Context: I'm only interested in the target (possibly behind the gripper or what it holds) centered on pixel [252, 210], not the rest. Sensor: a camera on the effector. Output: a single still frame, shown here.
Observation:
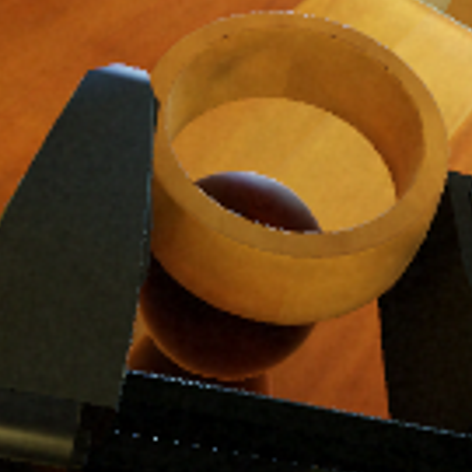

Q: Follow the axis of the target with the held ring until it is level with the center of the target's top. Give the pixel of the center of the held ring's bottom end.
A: (264, 233)
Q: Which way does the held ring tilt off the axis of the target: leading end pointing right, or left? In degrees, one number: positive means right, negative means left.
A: 2.8
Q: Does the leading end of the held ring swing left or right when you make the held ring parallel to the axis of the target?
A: Left
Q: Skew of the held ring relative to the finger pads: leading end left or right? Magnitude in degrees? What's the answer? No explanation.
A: Right, 12.8°
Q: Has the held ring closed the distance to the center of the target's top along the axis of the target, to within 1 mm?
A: No
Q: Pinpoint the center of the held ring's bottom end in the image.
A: (279, 190)
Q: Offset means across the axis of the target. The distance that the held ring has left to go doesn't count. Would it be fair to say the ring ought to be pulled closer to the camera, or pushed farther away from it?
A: pushed
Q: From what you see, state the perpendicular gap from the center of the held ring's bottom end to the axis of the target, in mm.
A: 4.3 mm
